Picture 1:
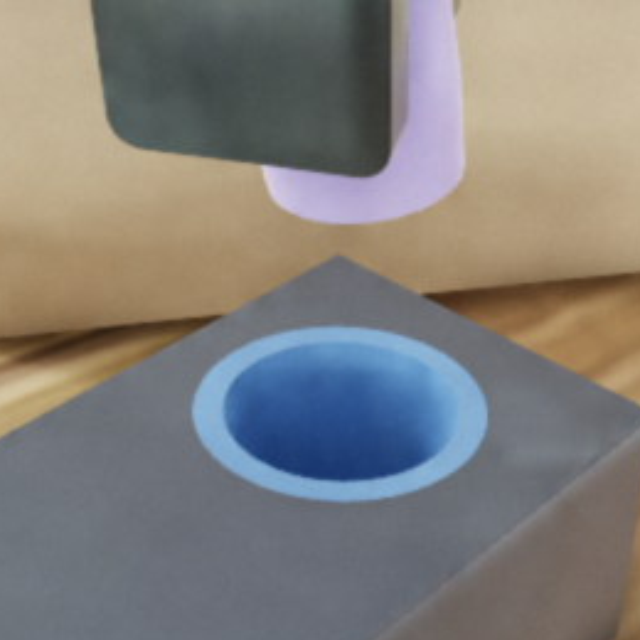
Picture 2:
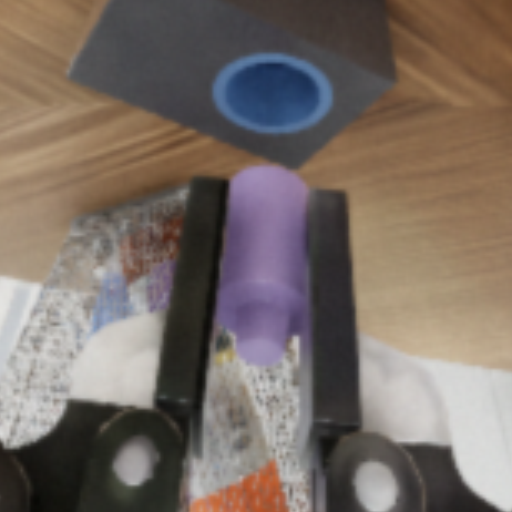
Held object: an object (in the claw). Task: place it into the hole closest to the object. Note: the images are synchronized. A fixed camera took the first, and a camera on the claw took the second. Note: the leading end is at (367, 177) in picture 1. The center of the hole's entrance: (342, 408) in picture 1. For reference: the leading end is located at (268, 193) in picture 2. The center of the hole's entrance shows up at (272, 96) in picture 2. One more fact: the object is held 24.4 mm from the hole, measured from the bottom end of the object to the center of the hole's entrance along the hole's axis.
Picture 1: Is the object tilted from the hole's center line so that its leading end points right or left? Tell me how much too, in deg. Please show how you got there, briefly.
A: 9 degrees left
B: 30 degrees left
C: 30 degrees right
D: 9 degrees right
Leading end at (367, 177)
10 mm back along its center line: (349, 62)
If it were straight, that would be at (369, 63)
The difference has a component of 20.0 px left
At about 12.6 px/mm, that's 20.0 / 12.6 = 1.6 mm
Its rear end leans asin(1.6 / 10) = 9° that way, so its leading end points right
Answer: D
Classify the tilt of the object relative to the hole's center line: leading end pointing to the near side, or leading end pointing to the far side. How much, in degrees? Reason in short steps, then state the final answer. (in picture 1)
If it were straight, the object would be seen about 62° from end-on
It's seen about 64° from end-on
Its rear end leans 64 - 62 = 2° to the far side, so its leading end points to the near side
Answer: 2 degrees to the near side
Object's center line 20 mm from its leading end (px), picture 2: (263, 280)
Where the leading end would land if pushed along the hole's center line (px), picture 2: (272, 101)
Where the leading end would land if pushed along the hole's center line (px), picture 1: (363, 410)
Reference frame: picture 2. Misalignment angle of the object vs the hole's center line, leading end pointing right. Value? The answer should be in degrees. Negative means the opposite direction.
0
